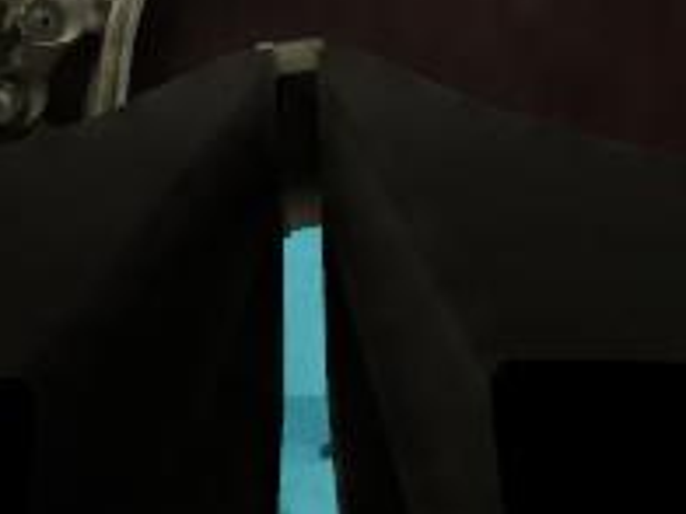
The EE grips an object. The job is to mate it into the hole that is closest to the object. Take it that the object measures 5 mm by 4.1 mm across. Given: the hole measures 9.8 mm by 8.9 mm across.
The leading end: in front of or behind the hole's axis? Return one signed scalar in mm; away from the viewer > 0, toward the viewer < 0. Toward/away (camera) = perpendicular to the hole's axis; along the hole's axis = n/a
1.5
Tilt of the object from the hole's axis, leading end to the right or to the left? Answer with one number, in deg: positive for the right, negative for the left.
-1
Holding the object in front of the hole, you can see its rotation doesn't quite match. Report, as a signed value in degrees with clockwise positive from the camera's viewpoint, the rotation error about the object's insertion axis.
-11 degrees
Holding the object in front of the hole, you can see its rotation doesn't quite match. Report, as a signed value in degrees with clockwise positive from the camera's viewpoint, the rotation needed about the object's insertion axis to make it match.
+11 degrees
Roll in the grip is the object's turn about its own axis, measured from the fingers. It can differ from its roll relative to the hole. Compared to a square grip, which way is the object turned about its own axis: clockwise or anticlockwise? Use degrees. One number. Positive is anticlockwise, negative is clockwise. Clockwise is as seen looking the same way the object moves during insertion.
12
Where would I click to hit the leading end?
(301,217)
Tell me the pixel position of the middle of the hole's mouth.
(313,428)
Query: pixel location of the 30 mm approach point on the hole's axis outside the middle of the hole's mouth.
(301,239)
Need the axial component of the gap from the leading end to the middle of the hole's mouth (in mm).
31.1 mm
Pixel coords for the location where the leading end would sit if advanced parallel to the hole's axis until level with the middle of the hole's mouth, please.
(313,416)
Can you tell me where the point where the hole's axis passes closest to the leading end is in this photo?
(301,230)
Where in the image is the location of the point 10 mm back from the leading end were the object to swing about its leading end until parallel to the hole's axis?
(295,129)
